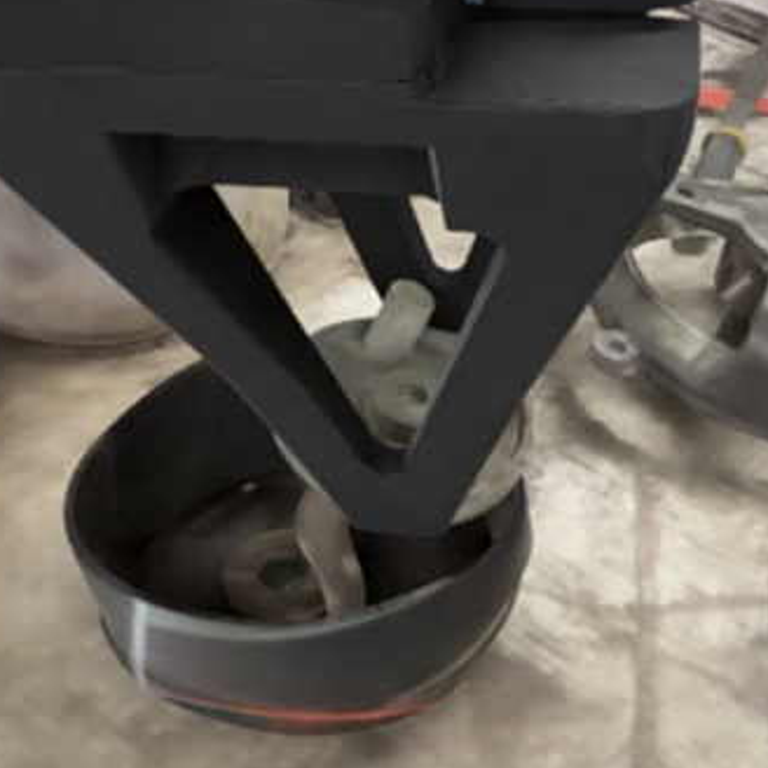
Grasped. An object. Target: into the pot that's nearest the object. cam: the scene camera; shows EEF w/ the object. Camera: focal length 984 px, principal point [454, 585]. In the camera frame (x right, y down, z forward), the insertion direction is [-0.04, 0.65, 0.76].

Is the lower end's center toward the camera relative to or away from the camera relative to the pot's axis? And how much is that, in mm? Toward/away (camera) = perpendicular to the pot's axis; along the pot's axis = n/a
Away, 4.6 mm
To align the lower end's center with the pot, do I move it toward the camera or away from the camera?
Toward
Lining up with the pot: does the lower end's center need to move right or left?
Left
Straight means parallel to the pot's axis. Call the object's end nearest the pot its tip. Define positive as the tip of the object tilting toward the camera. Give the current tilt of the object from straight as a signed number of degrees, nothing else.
-4.0
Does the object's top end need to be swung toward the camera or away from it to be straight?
The top end needs to be swung away from the camera.
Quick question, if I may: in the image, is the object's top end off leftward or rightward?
It is off 8.8° rightward.
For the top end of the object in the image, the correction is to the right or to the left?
left
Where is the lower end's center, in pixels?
[403, 428]
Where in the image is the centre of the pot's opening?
[299, 472]
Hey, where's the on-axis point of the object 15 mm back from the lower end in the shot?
[418, 358]
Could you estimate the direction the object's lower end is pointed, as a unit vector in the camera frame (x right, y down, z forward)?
[-0.20, 0.60, 0.77]
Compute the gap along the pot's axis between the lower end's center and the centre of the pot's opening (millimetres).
4.6 mm
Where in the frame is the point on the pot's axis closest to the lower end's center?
[297, 451]
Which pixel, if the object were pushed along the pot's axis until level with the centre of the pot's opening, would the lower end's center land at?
[403, 449]
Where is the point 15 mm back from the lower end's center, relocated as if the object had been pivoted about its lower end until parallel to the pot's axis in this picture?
[403, 354]
